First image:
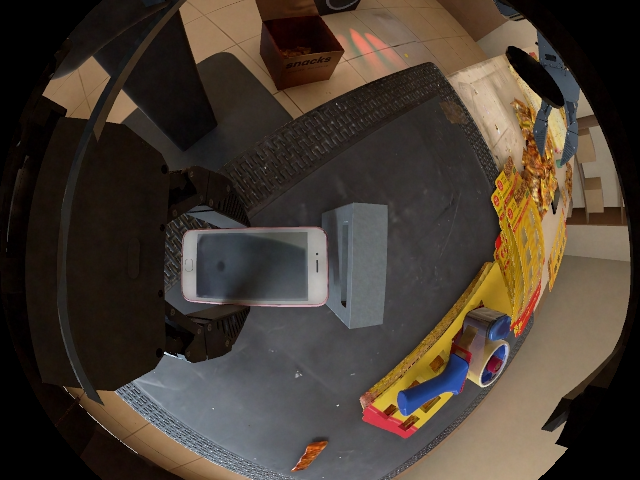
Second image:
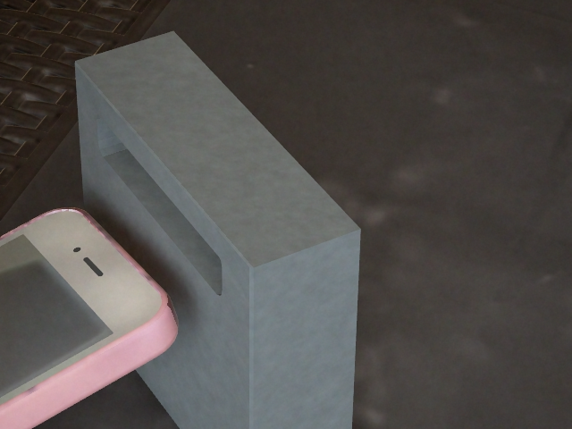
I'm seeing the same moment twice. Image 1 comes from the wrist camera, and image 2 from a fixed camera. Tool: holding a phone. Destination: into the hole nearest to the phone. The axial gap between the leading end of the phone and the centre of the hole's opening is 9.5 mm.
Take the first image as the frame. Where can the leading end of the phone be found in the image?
(328, 266)
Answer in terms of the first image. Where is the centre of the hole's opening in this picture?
(344, 264)
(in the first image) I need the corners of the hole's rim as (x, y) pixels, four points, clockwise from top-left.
(342, 221), (348, 220), (346, 308), (340, 303)
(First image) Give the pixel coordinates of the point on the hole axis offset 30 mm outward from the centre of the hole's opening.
(308, 265)
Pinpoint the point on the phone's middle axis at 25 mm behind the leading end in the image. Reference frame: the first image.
(299, 266)
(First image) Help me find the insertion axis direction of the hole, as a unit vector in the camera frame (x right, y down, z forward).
[0.97, 0.01, 0.25]
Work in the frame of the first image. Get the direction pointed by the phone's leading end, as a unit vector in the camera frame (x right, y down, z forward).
[1.00, -0.01, 0.05]
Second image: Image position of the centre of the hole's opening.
(157, 203)
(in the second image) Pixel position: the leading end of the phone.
(131, 263)
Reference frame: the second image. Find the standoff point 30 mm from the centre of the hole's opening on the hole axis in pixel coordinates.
(52, 238)
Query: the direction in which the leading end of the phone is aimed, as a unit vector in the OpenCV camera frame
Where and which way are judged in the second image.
[0.84, -0.47, 0.27]
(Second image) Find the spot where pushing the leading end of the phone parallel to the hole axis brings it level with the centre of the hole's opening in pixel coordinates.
(163, 251)
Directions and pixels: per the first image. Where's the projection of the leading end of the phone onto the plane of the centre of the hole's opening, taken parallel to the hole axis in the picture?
(338, 265)
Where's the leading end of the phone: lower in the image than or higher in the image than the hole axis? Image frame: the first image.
Lower
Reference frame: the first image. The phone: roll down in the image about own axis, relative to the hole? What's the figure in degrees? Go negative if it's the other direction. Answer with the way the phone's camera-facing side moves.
-10
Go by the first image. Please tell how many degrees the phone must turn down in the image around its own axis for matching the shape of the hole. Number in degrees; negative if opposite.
10
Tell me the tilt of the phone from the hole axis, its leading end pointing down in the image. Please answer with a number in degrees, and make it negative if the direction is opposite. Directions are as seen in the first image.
0
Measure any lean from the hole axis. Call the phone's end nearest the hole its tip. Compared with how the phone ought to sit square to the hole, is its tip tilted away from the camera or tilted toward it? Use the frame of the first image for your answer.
Toward it
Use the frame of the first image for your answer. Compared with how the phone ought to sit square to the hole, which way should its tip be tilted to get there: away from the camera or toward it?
Away from the camera
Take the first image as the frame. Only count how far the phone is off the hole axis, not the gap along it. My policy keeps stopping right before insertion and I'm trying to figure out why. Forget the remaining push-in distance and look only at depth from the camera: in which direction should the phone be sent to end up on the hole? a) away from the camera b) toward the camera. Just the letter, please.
b
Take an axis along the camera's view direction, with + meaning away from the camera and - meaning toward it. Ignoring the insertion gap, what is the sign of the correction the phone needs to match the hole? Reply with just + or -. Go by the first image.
-
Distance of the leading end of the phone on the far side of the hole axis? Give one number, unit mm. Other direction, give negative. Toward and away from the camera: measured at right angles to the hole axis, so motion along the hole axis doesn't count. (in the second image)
7.6
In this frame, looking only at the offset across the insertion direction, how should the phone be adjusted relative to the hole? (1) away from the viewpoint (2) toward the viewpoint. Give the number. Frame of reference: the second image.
2
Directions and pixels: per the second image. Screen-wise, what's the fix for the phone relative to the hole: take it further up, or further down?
Take it further up on the screen.
